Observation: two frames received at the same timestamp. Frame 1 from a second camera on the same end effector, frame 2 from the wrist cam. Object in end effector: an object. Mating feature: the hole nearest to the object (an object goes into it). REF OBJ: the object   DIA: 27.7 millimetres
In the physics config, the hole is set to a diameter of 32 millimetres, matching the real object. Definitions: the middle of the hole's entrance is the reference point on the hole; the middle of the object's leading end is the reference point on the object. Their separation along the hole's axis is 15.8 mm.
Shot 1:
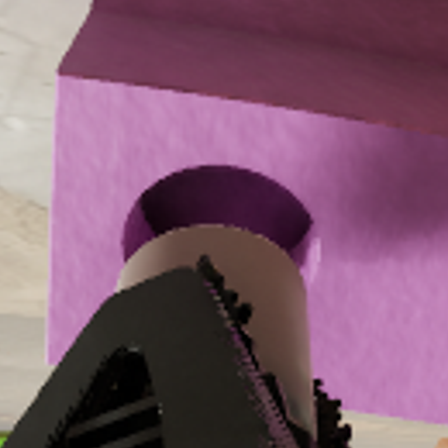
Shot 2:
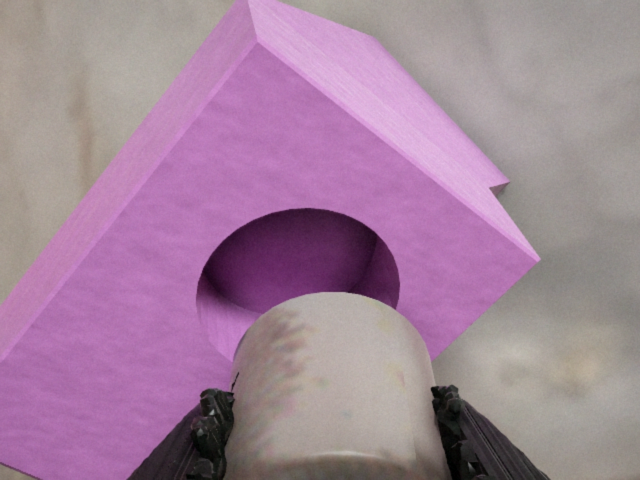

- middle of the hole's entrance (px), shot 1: (220, 251)
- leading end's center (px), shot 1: (211, 295)
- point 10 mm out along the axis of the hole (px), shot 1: (214, 288)
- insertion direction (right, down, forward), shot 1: [0.11, -0.62, 0.77]
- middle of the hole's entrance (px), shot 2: (299, 298)
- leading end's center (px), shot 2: (331, 370)
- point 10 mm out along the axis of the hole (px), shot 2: (307, 337)
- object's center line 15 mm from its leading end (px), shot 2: (333, 449)
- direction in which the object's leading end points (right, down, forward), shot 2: [-0.01, -0.50, 0.87]
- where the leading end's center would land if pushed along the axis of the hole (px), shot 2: (315, 305)
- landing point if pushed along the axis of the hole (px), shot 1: (220, 235)

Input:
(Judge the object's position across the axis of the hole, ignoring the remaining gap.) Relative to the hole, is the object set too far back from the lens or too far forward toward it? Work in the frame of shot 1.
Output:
Too far forward toward the lens, 3.0 mm.

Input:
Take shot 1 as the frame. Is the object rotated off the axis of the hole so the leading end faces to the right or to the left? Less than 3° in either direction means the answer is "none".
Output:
left

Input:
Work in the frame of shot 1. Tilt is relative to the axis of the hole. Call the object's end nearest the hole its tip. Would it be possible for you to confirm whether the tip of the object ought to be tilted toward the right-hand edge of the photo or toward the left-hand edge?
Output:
It ought to be tilted toward the right-hand edge.

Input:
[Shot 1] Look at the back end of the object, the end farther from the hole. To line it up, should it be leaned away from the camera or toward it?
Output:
Toward it

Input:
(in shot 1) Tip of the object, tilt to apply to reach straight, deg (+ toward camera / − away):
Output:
-6.4°

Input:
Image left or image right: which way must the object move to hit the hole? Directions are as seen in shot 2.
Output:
Image left
